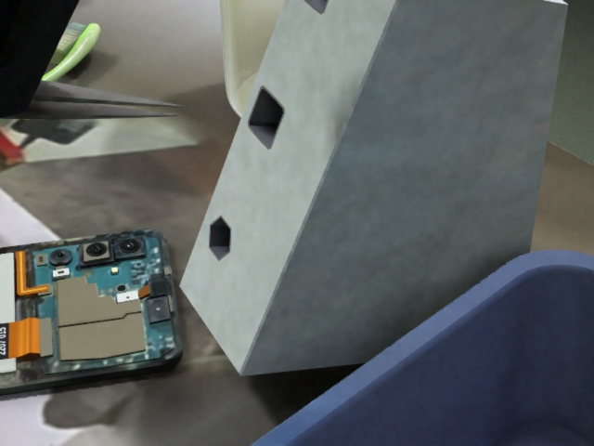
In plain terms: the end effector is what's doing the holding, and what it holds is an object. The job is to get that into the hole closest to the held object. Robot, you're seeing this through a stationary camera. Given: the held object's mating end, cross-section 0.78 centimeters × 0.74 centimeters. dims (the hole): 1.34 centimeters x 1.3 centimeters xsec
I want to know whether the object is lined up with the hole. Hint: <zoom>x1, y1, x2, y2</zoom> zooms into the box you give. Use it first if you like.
<zoom>70, 0, 370, 300</zoom>
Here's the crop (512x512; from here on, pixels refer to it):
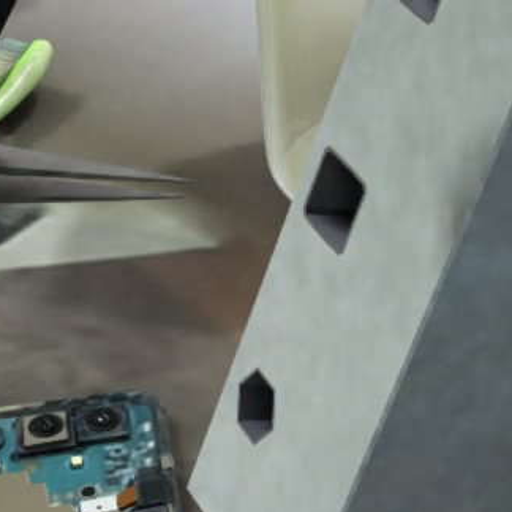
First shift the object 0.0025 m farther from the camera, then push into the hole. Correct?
Not yet. Tilt the object's rear end 2.6° farther from the camera, pivoting on its leading end. Roll it 5.6° counterclockwise, as seen from its rear end. Then make that move, and guide it straight in.
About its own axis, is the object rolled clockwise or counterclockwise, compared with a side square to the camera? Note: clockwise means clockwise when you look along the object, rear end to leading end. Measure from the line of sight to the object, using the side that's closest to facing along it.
clockwise
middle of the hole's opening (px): (334, 200)
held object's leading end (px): (186, 189)
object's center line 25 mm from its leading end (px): (47, 178)
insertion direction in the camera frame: [0.80, -0.01, 0.60]
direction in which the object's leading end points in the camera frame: [0.77, 0.00, 0.63]
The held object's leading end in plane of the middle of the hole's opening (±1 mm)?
no
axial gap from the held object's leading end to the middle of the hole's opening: 0.0306 m
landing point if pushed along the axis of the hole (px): (342, 199)
